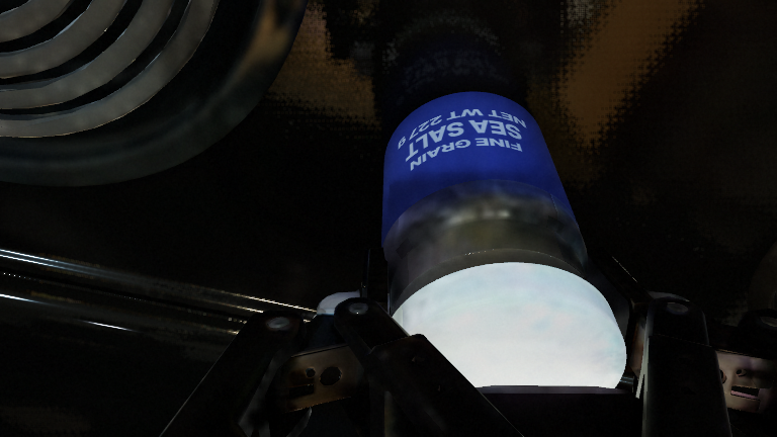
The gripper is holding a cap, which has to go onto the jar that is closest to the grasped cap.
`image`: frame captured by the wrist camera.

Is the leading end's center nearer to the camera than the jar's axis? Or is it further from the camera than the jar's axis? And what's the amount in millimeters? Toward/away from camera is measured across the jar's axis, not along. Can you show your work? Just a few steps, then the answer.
Leading end at [495, 345], jar at [490, 321]
Gap along the axis ≈ 5.1 mm
Pushed straight on, it lands at [492, 330]
Its miss has a component of 9.6 px further from the camera
Scale that way ≈ 2.05 px/mm
Offset = 9.6 / 2.05 = 4.7 mm
=> further, 4.7 mm

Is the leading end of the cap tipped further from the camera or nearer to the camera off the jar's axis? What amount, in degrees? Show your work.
If it were straight, the cap would be seen about 56° from end-on
It's seen about 53° from end-on
Its tail end leans 56 - 53 = 3° nearer to the camera, so its leading end points further from the camera
=> further, 3°
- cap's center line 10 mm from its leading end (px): [502, 374]
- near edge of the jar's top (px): [477, 251]
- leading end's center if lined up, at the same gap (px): [493, 335]
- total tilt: 3°
